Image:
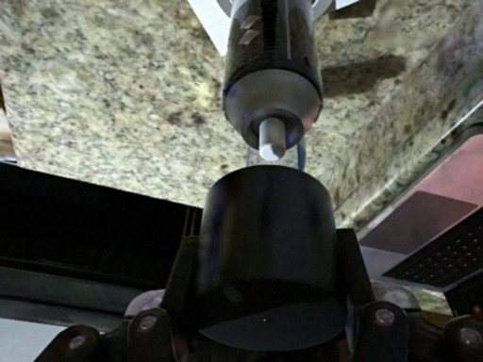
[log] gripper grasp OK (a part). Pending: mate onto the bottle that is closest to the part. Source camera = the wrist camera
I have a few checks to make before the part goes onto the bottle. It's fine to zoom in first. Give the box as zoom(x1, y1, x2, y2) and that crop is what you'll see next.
zoom(150, 80, 370, 300)
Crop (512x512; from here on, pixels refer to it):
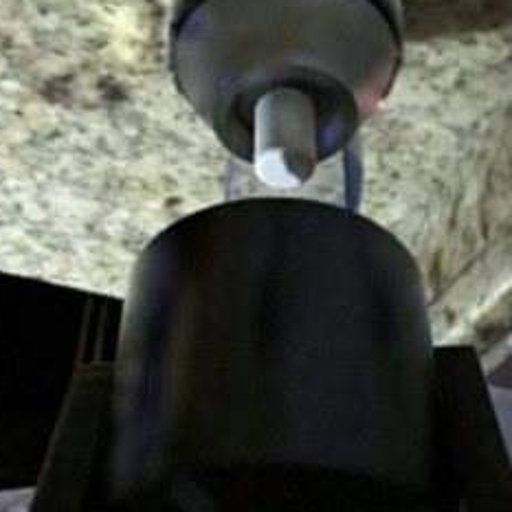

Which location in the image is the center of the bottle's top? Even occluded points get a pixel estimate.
(284, 171)

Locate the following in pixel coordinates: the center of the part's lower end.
(273, 304)

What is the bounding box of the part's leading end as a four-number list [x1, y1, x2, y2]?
[126, 196, 424, 389]

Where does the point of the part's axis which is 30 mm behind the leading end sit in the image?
(273, 456)

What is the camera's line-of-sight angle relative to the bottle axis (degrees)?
48.3°

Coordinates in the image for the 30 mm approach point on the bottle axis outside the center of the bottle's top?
(284, 299)

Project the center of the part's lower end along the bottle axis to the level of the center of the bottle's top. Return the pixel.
(274, 170)

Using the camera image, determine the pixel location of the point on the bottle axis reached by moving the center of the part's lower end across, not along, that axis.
(284, 305)

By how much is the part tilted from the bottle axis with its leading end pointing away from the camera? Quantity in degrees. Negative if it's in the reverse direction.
6.8
